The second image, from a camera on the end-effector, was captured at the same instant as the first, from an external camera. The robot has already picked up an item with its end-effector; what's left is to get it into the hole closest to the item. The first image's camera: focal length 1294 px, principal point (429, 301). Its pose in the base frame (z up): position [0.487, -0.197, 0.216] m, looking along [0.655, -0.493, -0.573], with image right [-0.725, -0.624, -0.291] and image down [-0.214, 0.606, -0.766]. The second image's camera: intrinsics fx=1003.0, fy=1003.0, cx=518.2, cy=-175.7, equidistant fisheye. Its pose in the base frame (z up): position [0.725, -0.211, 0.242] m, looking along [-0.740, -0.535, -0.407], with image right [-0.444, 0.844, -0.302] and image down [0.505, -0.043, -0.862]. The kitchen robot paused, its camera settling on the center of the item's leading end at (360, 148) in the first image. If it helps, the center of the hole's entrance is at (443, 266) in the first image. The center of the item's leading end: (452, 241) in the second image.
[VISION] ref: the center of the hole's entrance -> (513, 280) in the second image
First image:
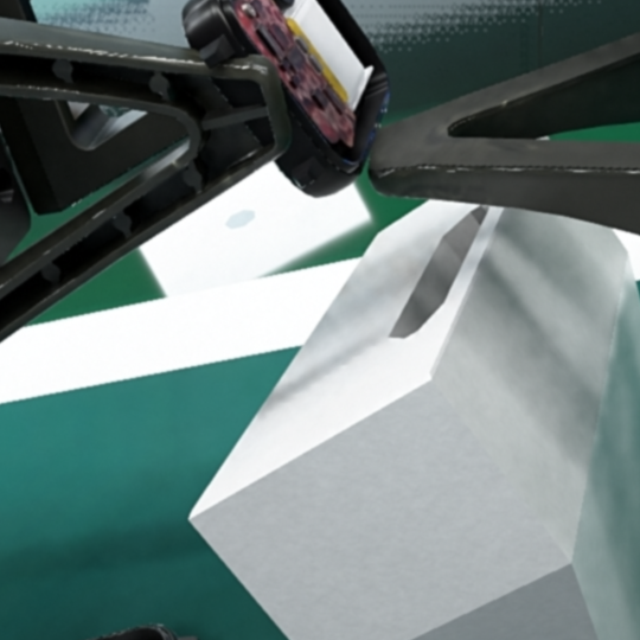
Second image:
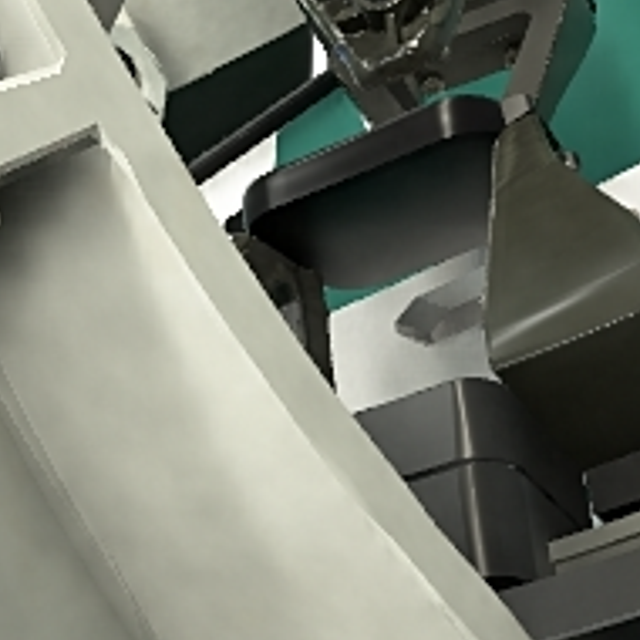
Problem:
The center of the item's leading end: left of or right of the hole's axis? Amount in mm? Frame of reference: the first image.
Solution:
1 mm right
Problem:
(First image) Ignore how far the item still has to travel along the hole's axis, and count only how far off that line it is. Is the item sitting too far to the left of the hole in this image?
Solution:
No
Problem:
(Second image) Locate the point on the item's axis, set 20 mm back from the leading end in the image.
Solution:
(401, 200)
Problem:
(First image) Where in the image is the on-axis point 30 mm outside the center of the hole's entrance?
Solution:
(340, 127)
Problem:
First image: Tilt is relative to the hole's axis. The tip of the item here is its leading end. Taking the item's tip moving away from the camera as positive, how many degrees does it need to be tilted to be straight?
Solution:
-9°
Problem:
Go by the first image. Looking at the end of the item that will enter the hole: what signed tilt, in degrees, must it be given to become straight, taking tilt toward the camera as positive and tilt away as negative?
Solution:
9°
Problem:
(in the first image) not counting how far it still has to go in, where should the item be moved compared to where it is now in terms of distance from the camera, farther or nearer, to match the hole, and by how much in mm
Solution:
farther, 3 mm
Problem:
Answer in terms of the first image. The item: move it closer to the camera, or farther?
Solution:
Farther
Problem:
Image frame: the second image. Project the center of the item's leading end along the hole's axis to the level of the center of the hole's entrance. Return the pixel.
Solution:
(520, 269)
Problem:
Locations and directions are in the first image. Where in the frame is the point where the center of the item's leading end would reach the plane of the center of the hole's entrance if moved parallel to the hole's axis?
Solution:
(448, 266)
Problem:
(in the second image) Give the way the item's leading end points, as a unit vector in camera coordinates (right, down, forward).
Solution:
[0.36, 0.65, 0.67]
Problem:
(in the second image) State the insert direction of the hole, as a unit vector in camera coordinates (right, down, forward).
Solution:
[0.47, 0.54, 0.70]
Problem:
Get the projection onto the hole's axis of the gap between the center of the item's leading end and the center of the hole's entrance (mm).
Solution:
25
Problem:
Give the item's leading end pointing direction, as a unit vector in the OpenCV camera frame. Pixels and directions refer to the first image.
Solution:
[0.56, 0.74, 0.37]
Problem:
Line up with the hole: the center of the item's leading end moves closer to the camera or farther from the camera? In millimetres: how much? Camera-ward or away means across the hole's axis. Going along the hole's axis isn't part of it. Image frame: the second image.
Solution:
0 mm
